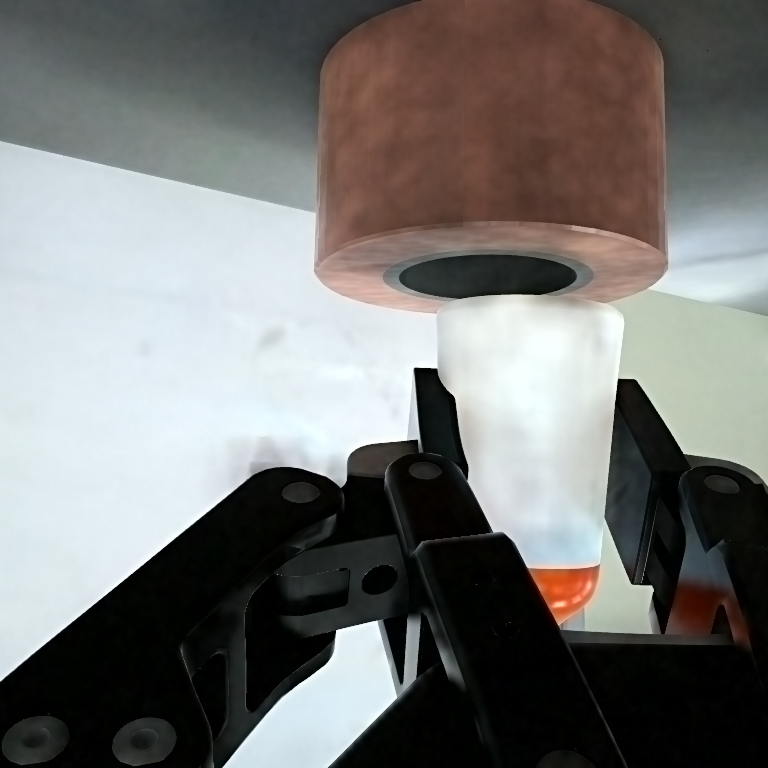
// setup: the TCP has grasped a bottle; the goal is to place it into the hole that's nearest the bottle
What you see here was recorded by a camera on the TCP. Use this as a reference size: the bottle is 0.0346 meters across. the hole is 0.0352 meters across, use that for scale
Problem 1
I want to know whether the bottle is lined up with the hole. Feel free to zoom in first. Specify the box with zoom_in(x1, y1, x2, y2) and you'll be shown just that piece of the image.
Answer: zoom_in(308, 110, 768, 570)
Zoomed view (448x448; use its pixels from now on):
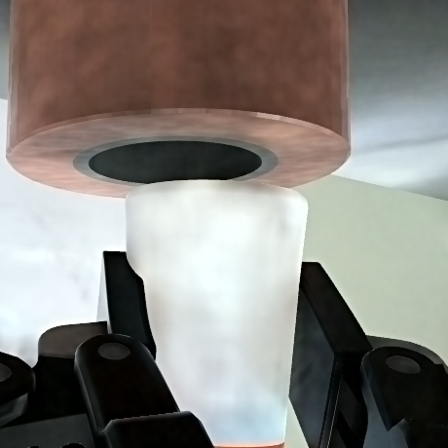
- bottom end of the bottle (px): [215, 193]
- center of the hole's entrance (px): [174, 164]
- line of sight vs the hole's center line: 75 deg
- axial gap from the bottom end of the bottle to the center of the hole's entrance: 8 mm
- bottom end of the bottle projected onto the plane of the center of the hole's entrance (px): [215, 152]

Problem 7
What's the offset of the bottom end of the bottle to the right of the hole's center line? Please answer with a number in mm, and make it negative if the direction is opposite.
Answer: +8

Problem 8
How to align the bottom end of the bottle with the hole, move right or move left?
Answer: left

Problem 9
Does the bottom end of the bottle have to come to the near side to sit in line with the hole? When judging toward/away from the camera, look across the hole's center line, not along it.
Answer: no

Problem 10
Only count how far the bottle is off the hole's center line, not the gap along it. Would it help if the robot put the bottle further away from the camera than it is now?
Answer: Yes

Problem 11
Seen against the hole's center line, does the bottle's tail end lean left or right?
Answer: left

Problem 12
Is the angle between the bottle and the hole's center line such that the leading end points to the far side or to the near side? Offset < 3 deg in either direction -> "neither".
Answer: near side
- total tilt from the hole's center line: 5 deg
